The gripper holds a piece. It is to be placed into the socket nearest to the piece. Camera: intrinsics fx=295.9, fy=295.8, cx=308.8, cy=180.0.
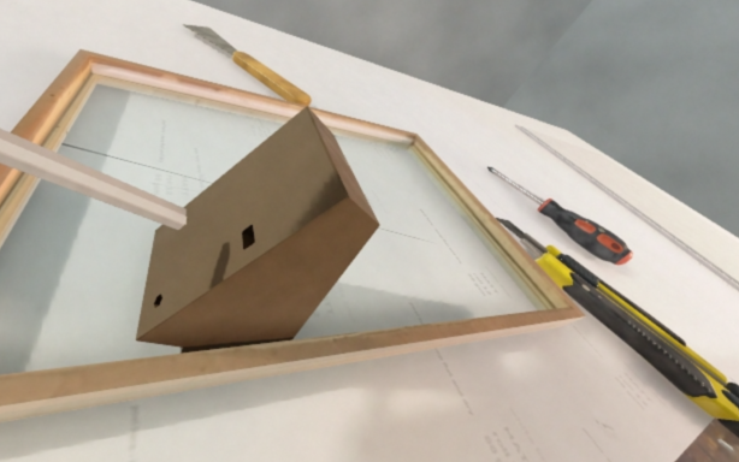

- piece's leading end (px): x=183, y=219
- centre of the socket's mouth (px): x=248, y=236
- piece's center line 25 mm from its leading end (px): x=69, y=173
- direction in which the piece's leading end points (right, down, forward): [0.63, 0.45, 0.64]
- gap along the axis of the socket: 14.4 mm
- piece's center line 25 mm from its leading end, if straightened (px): x=73, y=168
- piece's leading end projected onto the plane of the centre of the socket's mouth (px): x=227, y=240
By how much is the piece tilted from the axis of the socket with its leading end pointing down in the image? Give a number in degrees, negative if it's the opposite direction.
-3
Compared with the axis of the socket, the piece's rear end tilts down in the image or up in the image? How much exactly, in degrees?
down, 3°
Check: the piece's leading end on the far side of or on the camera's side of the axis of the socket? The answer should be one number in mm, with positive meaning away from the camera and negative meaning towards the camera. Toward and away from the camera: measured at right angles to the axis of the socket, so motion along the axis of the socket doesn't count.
8.1
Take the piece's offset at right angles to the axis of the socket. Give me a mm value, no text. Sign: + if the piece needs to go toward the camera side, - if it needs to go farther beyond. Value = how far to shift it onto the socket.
8.1
